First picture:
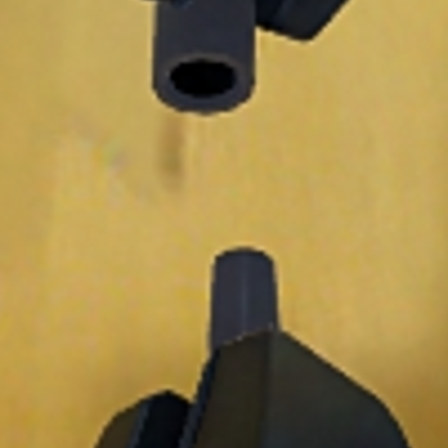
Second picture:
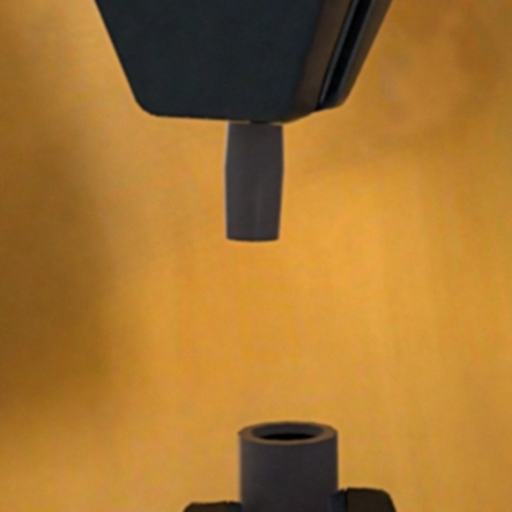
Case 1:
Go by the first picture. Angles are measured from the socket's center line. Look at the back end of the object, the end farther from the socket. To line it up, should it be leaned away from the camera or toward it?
Away
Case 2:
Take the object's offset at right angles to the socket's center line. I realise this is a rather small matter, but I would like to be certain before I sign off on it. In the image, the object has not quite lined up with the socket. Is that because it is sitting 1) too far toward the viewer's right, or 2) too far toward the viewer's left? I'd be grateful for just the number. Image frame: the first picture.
1
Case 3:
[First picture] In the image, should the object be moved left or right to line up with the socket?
Left
